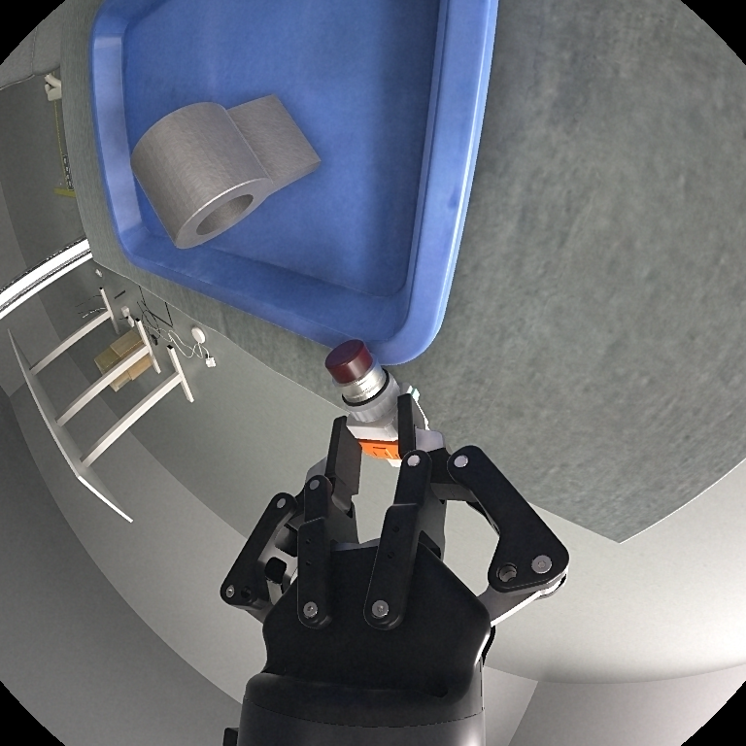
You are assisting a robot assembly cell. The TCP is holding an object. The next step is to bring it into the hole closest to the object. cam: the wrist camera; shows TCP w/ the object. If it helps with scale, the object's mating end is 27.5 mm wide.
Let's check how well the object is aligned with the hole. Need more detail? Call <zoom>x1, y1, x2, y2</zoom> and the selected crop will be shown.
<zoom>50, 110, 450, 510</zoom>
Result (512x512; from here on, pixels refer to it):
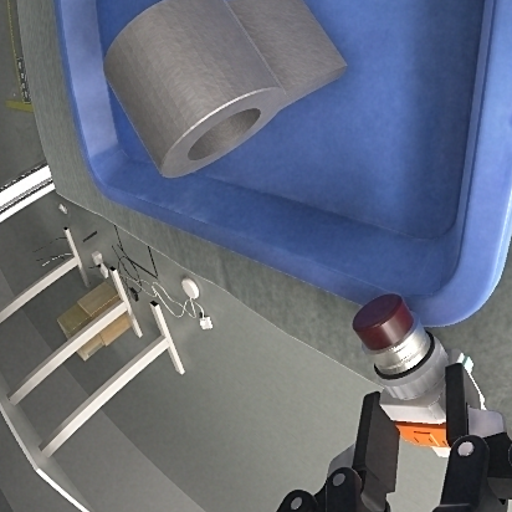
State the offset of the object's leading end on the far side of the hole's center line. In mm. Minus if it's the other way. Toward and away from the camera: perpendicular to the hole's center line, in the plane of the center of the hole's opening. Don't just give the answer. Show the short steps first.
Leading end at (375, 310), hole at (224, 134)
Gap along the axis ≈ 81.9 mm
Pushed straight in, it lands at (251, 118)
Its miss has a component of 1.5 px away from the camera
Scale that way ≈ 0.79 px/mm
Offset = 1.5 / 0.79 = 1.9 mm
Answer: 1.9
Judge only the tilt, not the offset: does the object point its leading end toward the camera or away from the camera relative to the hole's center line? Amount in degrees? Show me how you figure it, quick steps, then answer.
If it were straight, the object would be seen about 104° from end-on
It's seen about 115° from end-on
Its back end leans 115 - 104 = 11° away from the camera, so its leading end points toward the camera
Answer: 11° toward
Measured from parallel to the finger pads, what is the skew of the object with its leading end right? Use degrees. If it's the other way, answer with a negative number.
-1
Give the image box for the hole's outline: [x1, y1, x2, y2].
[187, 108, 260, 160]
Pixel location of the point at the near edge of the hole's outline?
(215, 124)
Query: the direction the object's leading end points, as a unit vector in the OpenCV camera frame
[-0.46, -0.73, -0.51]
